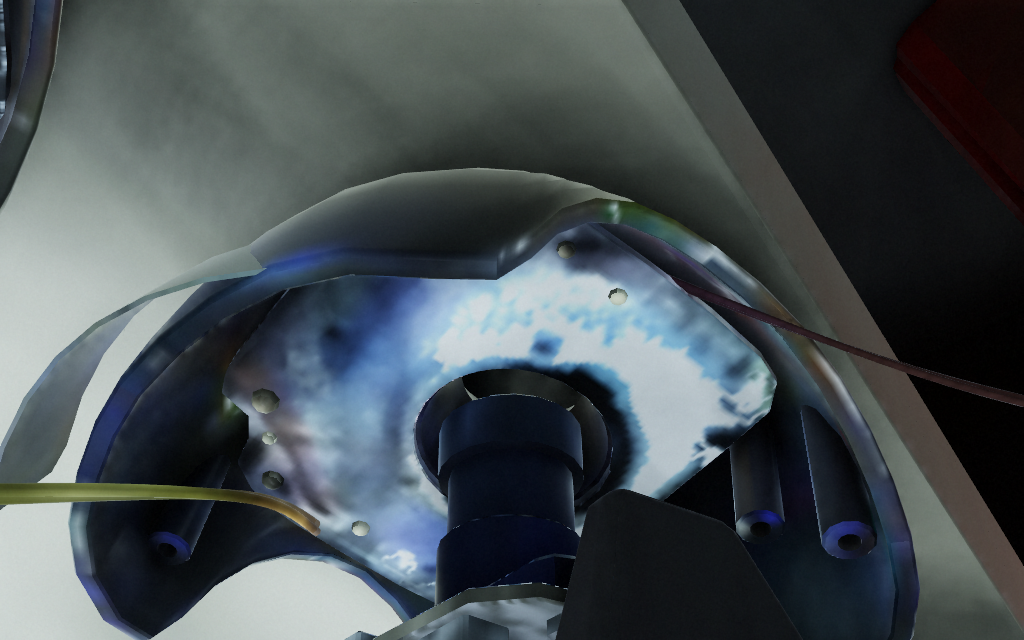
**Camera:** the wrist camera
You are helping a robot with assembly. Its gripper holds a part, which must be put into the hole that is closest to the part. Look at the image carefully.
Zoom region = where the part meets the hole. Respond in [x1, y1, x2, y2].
[280, 120, 800, 640]
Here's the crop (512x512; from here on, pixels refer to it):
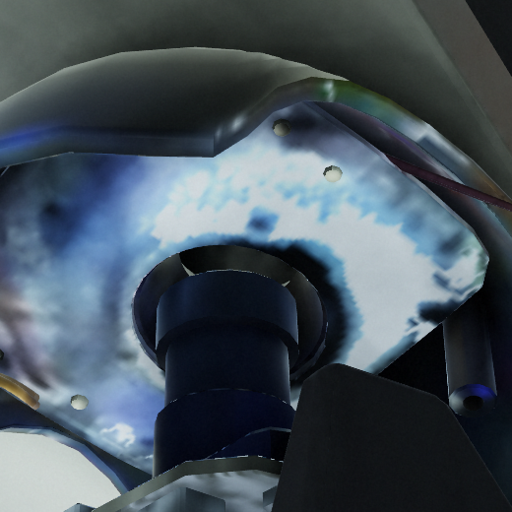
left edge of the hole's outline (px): [131, 308]
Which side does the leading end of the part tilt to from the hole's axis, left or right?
left
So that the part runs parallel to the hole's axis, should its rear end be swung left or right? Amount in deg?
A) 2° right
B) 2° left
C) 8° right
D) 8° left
D
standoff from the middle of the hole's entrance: 3.3 mm
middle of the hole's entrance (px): [228, 323]
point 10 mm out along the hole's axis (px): [220, 382]
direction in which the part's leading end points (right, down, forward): [-0.01, -0.78, 0.63]
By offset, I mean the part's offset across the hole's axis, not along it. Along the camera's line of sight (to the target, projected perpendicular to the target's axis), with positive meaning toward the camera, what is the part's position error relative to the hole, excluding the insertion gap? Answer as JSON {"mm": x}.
{"mm": 5.6}
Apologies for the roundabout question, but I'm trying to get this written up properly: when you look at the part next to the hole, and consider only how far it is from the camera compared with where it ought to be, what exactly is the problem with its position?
It's too close to the camera
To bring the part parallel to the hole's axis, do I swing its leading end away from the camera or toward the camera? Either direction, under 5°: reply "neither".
away
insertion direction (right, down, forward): [0.10, -0.58, 0.81]
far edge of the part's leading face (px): [219, 343]
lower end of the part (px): [227, 306]
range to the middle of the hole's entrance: 13.8 cm
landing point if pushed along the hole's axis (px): [229, 288]
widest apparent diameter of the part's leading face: 138 px
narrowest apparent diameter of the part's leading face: 76 px
